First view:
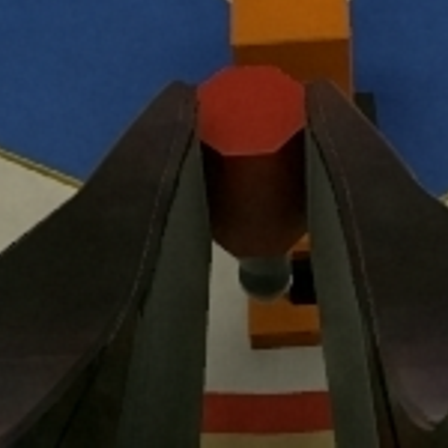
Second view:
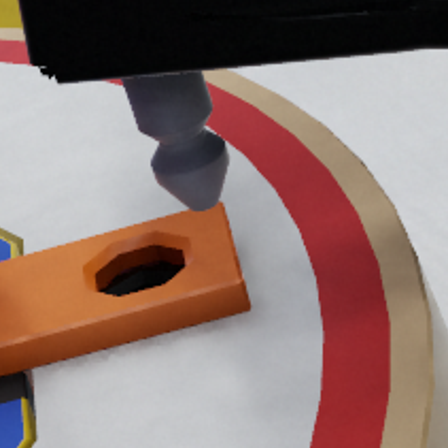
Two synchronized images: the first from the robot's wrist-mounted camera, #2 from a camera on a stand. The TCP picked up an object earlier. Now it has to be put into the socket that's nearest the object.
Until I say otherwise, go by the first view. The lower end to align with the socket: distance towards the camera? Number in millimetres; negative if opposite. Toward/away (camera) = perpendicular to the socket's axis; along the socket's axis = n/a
-6.6
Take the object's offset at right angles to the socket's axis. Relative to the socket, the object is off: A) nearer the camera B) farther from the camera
A
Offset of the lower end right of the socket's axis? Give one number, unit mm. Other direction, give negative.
-4.6
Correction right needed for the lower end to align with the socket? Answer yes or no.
Yes
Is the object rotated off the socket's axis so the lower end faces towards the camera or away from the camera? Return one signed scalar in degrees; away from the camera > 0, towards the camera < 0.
-1
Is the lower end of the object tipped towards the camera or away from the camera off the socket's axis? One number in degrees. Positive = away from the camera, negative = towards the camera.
-1
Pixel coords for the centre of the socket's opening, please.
(305, 273)
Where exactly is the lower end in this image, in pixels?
(267, 296)
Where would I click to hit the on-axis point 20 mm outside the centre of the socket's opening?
(298, 167)
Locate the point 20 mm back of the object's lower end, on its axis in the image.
(255, 182)
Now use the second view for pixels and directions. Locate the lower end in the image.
(205, 205)
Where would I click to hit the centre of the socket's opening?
(137, 264)
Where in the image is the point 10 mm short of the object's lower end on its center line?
(168, 95)
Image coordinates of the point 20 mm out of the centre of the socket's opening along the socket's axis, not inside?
(68, 50)
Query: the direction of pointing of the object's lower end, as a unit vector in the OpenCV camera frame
[0.36, 0.85, 0.39]
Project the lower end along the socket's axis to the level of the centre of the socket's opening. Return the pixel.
(223, 267)
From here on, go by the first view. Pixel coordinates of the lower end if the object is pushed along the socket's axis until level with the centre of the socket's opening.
(270, 325)
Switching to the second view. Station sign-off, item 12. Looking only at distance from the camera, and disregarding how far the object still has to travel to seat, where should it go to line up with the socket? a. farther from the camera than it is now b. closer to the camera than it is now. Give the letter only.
a
